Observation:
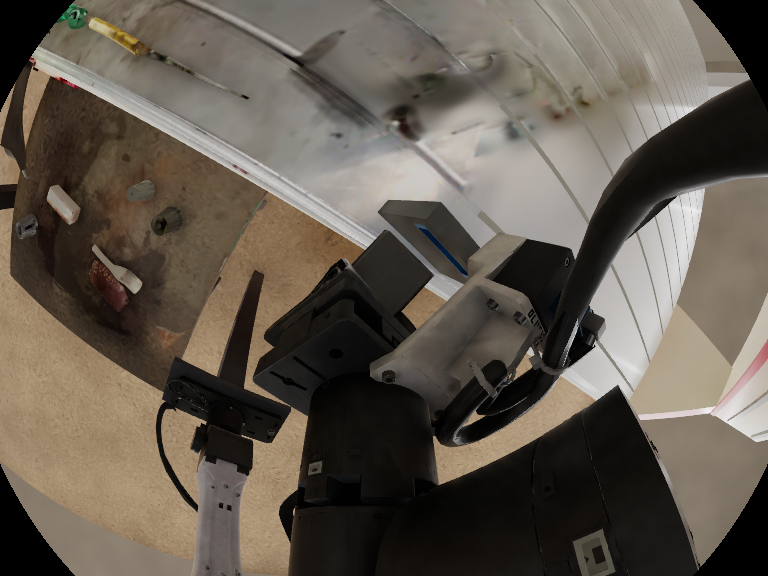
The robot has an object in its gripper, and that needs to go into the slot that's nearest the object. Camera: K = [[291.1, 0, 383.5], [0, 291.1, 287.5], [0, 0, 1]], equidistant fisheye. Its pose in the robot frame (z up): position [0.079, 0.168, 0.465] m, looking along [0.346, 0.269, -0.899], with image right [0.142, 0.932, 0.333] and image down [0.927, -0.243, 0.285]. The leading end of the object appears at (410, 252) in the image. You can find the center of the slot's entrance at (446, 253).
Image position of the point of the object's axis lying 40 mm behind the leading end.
(375, 293)
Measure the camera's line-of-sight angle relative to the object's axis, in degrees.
82.2 degrees
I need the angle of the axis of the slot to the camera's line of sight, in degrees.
77.4 degrees
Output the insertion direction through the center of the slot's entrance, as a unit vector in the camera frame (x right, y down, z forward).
[0.64, -0.77, -0.01]
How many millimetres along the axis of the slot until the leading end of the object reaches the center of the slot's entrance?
17.8 mm
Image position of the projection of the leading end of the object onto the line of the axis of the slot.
(431, 271)
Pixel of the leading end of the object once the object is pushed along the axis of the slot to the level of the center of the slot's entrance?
(425, 235)
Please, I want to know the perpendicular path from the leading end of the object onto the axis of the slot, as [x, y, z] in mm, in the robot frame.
[15.7, 12.6, 7.4]
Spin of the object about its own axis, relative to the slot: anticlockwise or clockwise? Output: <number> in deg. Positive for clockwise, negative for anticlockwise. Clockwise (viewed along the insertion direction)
+0.2
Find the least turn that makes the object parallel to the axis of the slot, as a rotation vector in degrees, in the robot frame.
[-1, -1, 1]
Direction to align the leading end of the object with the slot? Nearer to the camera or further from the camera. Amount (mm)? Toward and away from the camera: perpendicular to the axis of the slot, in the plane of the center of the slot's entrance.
Can't tell exactly from this view: somewhere between 4.0 mm nearer and 11.0 mm further. I'd look again from closer, or from another side.
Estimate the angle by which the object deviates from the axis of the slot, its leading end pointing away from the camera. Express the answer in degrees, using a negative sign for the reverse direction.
-0.4
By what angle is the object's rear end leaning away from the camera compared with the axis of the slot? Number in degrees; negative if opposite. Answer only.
+0.4
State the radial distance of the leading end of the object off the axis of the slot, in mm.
21.4 mm
